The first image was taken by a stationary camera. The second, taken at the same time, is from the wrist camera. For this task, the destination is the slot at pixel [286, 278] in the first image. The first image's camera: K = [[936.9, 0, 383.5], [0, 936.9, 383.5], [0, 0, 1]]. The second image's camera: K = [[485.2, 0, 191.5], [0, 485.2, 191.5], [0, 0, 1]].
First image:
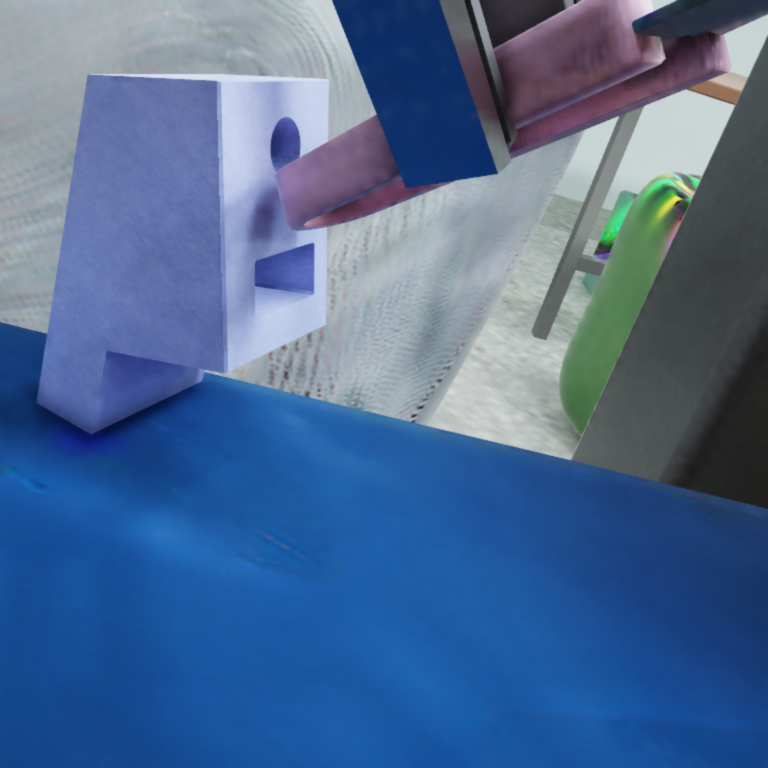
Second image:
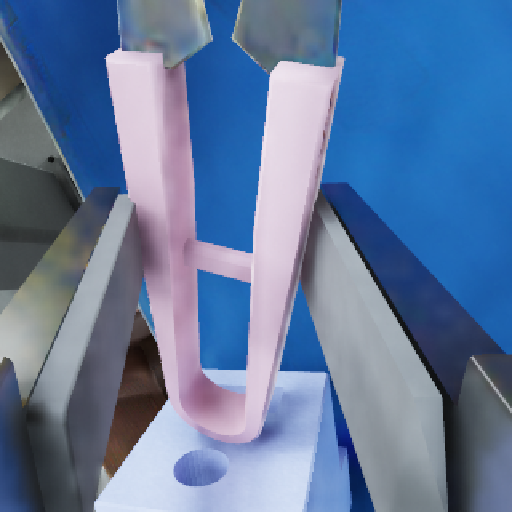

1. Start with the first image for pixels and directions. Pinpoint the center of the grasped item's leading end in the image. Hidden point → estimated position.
[299, 205]
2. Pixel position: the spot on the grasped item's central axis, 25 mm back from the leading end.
[395, 160]
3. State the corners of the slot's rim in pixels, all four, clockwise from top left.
[254, 261], [314, 241], [314, 294], [255, 319]
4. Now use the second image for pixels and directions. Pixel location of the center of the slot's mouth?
[234, 397]
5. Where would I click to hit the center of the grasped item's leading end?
[220, 418]
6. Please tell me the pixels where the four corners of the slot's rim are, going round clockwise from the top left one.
[198, 383], [284, 387], [276, 412], [183, 407]
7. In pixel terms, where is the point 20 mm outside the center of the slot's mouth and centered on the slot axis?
[222, 316]
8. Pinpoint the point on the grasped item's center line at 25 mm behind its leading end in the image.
[221, 339]
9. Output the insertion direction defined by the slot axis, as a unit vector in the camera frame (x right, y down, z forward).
[0.15, 0.98, 0.10]
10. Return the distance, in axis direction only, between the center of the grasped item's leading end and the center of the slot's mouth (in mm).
3.7 mm
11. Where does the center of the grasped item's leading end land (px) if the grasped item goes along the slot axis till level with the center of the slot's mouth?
[223, 435]
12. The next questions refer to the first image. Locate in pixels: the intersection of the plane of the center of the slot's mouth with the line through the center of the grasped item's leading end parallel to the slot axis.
[281, 203]
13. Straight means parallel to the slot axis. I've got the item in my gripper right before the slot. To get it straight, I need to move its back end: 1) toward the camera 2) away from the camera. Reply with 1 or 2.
2
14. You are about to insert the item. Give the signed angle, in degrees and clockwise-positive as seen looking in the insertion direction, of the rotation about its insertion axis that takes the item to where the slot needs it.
-5°
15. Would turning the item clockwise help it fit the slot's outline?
No.
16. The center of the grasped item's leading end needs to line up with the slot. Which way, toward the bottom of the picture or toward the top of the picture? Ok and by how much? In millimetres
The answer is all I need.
down, 13.9 mm
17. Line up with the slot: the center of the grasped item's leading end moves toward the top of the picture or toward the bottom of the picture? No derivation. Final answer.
down
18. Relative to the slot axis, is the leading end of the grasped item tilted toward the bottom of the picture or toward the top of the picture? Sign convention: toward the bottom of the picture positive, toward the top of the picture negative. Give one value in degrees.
+20
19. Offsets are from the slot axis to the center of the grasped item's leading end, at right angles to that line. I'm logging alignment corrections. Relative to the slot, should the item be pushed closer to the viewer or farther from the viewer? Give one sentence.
It should be pushed farther from the viewer.
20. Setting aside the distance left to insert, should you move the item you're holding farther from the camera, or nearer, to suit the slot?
Farther
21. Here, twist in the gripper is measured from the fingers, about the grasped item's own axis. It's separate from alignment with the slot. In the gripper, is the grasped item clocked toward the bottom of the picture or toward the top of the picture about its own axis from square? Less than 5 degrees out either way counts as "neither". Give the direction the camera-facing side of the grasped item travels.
up
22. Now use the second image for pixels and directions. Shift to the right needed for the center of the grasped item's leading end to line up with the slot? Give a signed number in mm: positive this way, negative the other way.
+3.7
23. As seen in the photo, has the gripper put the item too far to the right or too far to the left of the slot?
It has put it too far to the left.
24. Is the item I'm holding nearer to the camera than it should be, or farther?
It's nearer than it should be.
